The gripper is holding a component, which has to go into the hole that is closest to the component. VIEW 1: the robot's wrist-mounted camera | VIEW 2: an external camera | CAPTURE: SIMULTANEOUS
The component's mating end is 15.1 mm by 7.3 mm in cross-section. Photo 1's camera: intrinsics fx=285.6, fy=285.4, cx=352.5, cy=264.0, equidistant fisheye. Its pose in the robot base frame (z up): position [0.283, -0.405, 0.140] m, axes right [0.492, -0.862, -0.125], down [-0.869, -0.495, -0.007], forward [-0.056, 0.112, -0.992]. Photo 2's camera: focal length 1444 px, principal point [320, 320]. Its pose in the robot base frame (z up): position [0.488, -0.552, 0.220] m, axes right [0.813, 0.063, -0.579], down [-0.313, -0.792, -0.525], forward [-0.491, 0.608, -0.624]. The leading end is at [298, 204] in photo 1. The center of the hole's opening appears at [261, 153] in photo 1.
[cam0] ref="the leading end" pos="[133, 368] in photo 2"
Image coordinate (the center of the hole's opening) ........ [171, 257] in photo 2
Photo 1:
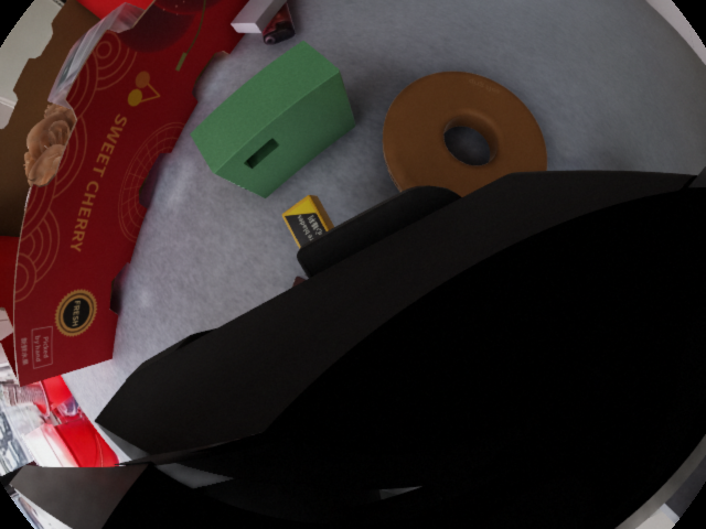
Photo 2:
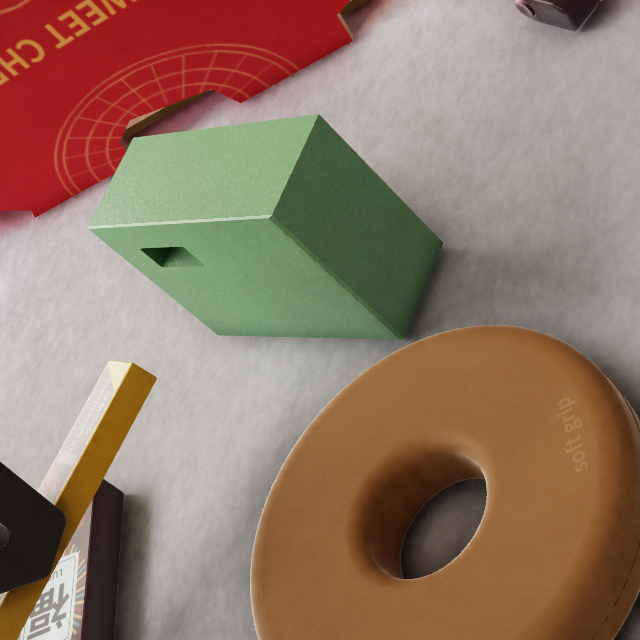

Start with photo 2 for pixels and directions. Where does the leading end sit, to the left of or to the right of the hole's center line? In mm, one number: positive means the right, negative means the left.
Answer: 3.2
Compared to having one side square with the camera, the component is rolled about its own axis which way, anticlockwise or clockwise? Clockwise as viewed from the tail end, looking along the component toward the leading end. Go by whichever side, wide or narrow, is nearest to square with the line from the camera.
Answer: clockwise
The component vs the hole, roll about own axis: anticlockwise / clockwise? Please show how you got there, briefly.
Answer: Across its leading end, its midline runs from [120, 360] to [146, 375]
Matched to the hole, that would run from [122, 360] to [144, 375]
So it's rolled about 14° anticlockwise
Final answer: anticlockwise
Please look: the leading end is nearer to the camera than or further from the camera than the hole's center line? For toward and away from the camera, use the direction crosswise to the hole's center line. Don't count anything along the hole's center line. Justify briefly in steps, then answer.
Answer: Photo 2: leading end at [133, 368], hole at [171, 257]
Photo 1: leading end at [298, 204], hole at [261, 153]
Let g be the gap along the axis, d the offset away from photo 2's camera, and s the offset to the right in photo 2
s ≈ 3.2 mm
In photo 2 it looks 26.8 mm out along the axis: 0.93 g + 0.37 d = 26.8
In photo 1 it looks -0.3 mm across the axis (right is positive): -0.74 d + 0.67 s = -0.3
Solving: g = 27.5 mm, d = 3.3 mm
Final answer: further
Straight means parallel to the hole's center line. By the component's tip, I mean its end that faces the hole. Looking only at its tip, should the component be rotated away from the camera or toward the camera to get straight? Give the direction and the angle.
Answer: Away from the camera, 9°
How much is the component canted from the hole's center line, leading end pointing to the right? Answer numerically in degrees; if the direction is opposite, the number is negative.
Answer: 3
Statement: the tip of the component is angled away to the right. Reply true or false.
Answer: true
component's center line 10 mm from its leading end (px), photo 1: [310, 225]
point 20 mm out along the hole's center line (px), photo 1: [286, 186]
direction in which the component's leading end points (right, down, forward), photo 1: [-0.48, -0.87, 0.01]
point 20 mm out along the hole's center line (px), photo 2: [136, 330]
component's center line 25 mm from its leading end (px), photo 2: [80, 464]
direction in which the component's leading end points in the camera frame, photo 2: [0.44, -0.87, 0.23]
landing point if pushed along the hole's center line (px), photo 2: [182, 268]
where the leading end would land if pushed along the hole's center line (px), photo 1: [264, 158]
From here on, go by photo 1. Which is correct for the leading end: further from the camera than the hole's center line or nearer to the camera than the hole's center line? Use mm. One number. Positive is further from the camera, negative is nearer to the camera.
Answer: 4.7
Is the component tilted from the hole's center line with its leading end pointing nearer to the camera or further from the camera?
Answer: nearer
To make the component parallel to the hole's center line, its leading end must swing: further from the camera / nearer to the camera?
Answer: further
